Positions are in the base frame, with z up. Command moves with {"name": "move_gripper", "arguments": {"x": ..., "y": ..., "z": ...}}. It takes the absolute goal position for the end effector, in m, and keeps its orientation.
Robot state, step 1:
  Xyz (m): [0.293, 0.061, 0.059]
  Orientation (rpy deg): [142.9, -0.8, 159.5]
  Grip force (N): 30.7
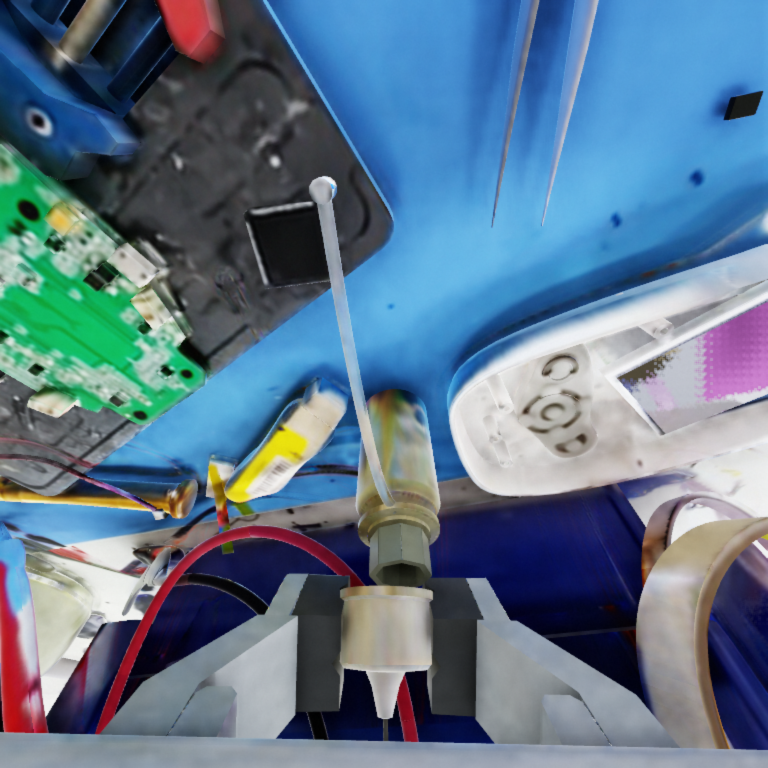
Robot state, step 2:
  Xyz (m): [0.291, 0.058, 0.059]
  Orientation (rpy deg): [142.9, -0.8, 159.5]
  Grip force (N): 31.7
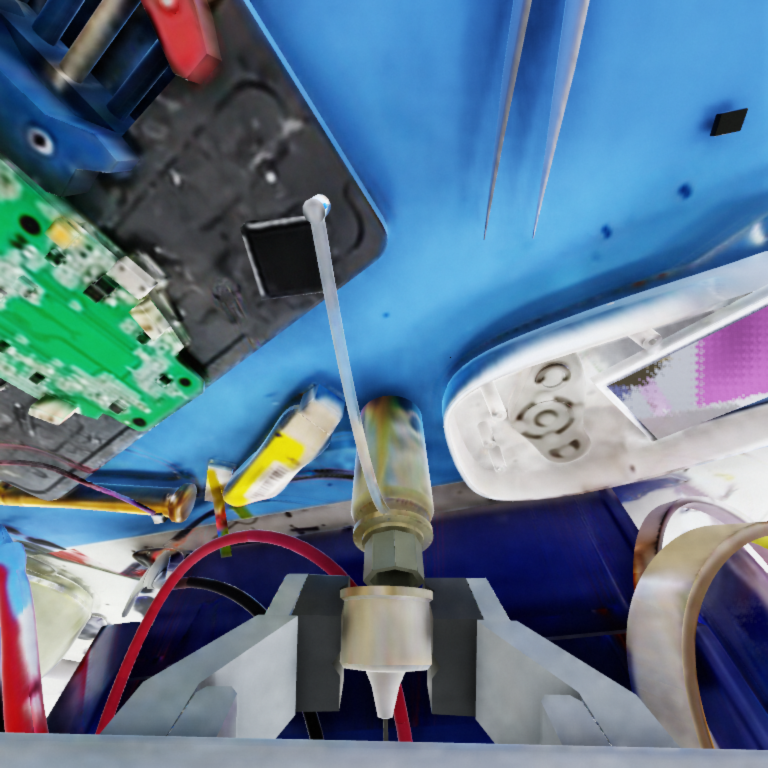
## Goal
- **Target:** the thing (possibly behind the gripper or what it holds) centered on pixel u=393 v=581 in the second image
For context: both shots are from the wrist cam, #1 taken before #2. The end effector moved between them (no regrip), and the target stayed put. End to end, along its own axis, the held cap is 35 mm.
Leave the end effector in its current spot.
{"name": "move_gripper", "arguments": {"x": 0.291, "y": 0.058, "z": 0.059}}

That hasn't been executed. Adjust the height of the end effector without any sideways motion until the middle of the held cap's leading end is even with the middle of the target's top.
{"name": "move_gripper", "arguments": {"x": 0.291, "y": 0.058, "z": 0.056}}

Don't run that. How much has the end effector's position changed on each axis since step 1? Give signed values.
[-0.002, -0.003, 0.000]
